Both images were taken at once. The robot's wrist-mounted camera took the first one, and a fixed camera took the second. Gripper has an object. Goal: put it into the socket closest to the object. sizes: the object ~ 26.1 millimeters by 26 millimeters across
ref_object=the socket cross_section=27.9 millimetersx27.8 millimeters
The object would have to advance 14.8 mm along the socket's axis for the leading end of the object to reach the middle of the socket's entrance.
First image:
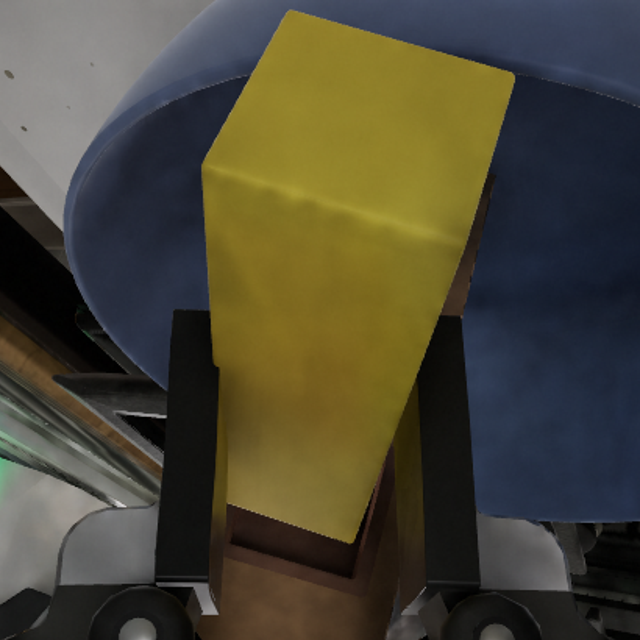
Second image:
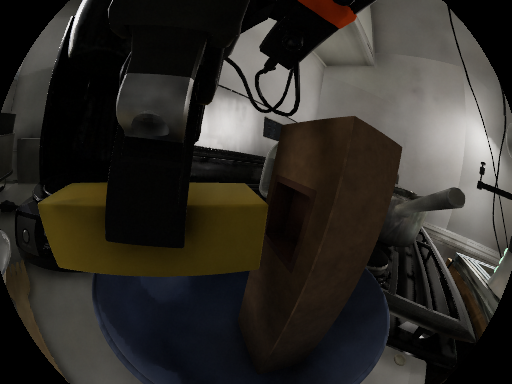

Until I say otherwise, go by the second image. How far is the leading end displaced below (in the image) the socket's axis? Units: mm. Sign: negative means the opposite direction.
2.6
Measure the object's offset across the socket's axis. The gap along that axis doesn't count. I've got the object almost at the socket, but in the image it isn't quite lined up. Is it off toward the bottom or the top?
bottom
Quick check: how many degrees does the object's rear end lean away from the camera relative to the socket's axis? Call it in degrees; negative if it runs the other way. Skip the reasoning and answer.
0.8
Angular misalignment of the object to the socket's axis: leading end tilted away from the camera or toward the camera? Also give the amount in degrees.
Toward, 0.8°
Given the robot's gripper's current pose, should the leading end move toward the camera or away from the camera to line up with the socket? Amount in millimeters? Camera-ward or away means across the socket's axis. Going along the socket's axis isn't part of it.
Away, 1.0 mm
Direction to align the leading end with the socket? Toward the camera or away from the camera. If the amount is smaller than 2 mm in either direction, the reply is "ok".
ok
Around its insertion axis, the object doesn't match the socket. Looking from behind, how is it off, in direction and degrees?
Clockwise by 2.7°
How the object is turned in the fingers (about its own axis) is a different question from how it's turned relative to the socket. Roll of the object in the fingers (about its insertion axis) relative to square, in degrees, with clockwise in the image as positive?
17.9°
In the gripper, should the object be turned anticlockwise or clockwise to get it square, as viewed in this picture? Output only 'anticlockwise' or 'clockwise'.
anticlockwise
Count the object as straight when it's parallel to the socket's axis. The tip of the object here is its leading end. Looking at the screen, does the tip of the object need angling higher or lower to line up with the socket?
Lower
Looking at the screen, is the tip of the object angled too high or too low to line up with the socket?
Too high
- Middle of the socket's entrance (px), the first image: (308, 498)
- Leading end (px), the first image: (307, 464)
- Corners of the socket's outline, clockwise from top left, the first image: (264, 422), (386, 457), (355, 580), (225, 542)
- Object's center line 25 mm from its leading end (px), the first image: (319, 398)
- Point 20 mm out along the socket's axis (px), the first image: (316, 468)
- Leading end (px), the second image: (251, 223)
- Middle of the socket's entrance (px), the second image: (283, 219)
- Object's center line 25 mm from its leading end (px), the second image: (187, 225)
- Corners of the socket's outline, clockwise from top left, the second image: (277, 181), (310, 197), (290, 264), (265, 233)
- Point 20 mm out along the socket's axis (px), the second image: (238, 215)
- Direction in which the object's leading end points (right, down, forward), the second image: [0.94, 0.00, 0.35]
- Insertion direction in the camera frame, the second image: [0.93, 0.12, 0.35]
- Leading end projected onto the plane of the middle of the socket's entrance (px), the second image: (284, 225)
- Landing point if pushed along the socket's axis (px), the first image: (302, 487)
